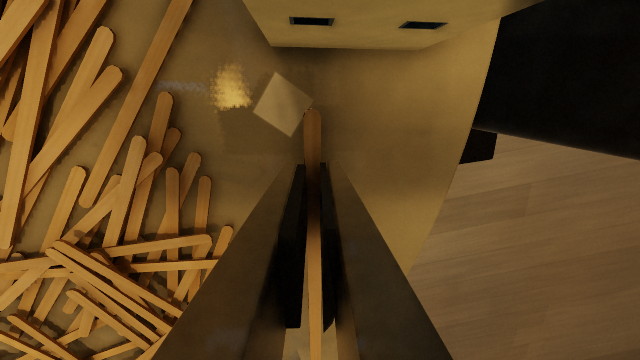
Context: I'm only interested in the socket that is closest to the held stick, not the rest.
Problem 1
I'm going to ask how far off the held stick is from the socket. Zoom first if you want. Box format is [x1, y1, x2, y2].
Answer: [170, 0, 420, 250]
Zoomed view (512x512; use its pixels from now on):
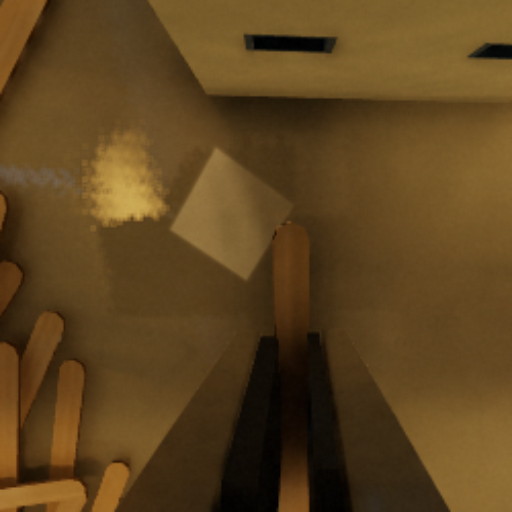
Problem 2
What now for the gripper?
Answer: Roll the held stick 9° anticlockwise, as seen from its tail end. Then push it straight in.
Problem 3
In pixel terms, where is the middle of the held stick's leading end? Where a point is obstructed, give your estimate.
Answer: (290, 221)
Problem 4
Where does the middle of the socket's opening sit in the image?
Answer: (290, 44)
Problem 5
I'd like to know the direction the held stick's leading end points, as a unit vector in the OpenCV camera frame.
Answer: [0.00, -0.93, -0.38]
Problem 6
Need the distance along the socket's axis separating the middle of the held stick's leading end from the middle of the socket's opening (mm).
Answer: 22 mm
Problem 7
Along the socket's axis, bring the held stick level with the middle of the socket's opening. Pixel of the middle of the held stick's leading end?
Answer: (289, 45)
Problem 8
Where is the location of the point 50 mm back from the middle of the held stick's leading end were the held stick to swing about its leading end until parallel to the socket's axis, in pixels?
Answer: (291, 496)
